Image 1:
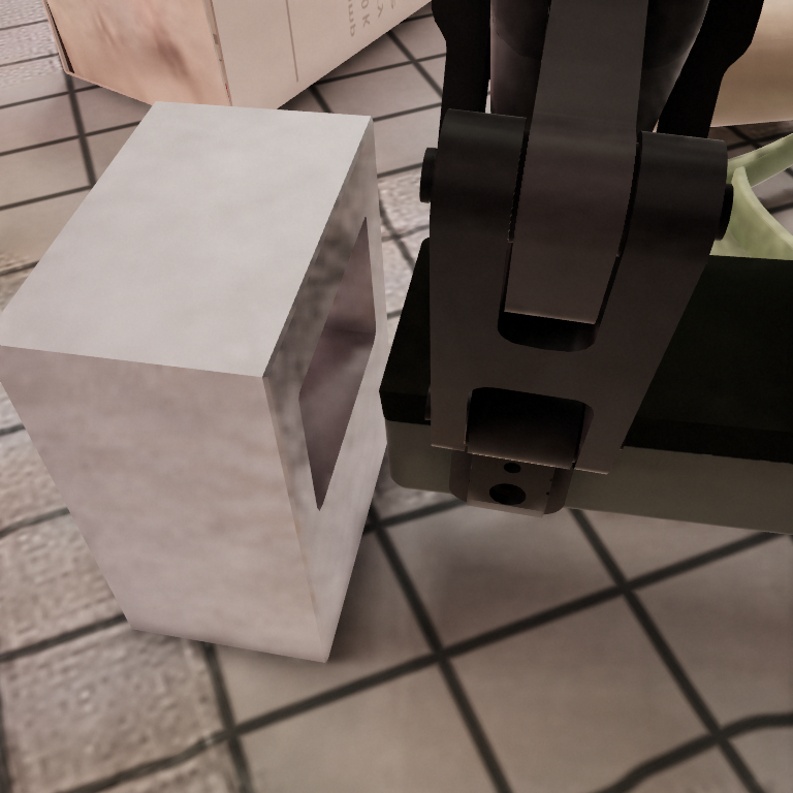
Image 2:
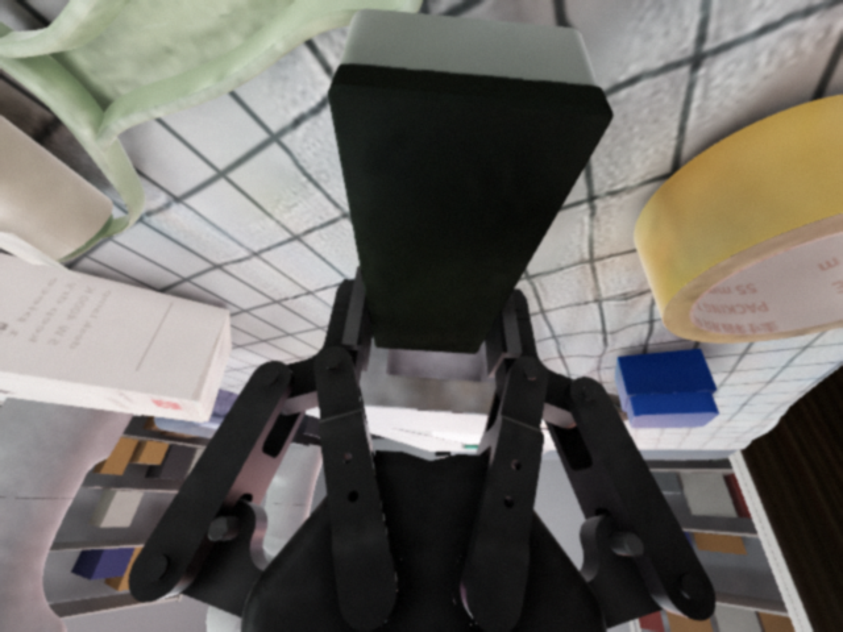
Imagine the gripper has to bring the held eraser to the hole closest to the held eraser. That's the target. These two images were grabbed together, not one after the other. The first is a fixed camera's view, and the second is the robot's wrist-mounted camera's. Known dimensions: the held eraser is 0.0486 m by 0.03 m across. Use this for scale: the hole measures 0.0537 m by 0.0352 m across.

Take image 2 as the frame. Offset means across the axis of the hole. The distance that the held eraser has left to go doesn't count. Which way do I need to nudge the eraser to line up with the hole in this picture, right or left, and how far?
Right, 9.3 mm
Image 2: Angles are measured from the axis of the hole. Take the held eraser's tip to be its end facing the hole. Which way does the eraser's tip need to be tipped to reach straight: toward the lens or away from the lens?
Toward the lens, by 2°.
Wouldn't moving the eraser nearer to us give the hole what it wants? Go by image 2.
Yes
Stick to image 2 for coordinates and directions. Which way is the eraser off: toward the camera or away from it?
Away from the camera, 4.6 mm.
